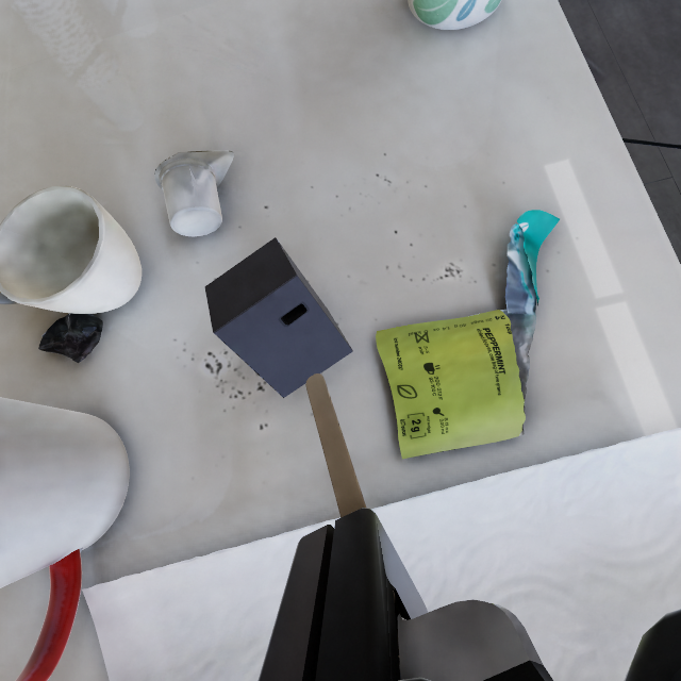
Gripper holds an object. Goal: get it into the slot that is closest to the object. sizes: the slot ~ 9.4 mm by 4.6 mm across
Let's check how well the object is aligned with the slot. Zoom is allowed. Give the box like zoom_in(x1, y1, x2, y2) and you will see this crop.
zoom_in(180, 270, 380, 470)
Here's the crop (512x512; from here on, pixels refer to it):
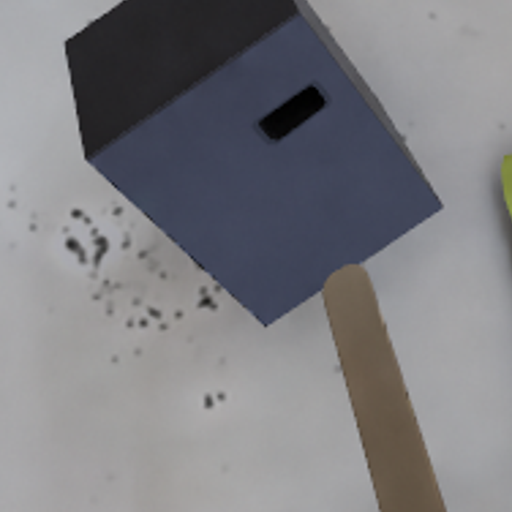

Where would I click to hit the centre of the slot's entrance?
[293, 113]

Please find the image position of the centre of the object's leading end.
[341, 272]

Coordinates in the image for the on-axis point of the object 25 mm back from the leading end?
[391, 443]

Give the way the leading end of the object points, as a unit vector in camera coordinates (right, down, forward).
[-0.24, -0.58, 0.78]

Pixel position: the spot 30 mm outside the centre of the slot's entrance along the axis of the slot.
[357, 249]

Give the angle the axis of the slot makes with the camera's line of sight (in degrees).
35.3 degrees

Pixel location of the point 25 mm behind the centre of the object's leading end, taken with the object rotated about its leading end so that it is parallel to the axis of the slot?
[416, 439]

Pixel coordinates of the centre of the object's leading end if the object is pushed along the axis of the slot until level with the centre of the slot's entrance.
[273, 119]

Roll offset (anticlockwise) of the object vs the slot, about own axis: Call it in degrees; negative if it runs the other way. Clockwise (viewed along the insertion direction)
-0.3

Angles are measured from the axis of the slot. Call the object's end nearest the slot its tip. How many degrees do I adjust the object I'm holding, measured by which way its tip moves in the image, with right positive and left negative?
-5.4°

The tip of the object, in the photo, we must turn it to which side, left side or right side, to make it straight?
left

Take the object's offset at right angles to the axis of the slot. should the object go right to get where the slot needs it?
yes

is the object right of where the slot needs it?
no
